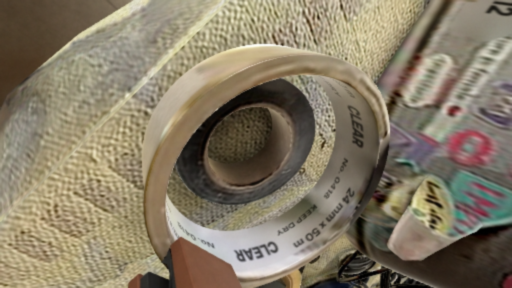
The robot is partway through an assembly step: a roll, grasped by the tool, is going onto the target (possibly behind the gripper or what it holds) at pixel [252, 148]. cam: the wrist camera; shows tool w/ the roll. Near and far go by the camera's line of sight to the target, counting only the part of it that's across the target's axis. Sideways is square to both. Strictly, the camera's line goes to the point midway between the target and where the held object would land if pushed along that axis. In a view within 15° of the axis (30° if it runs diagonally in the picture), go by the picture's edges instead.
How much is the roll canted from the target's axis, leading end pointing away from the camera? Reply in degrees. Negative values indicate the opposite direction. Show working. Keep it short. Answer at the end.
If it were straight, the roll would be seen about 42° from end-on
It's seen about 37° from end-on
Its back end leans 42 - 37 = 5° toward the camera, so its leading end points away from the camera
So: 5
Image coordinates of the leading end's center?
[257, 157]
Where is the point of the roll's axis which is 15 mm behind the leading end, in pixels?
[271, 175]
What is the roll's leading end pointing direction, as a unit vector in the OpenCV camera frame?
[-0.37, -0.43, 0.83]
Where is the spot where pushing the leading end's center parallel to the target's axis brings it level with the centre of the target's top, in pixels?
[251, 149]
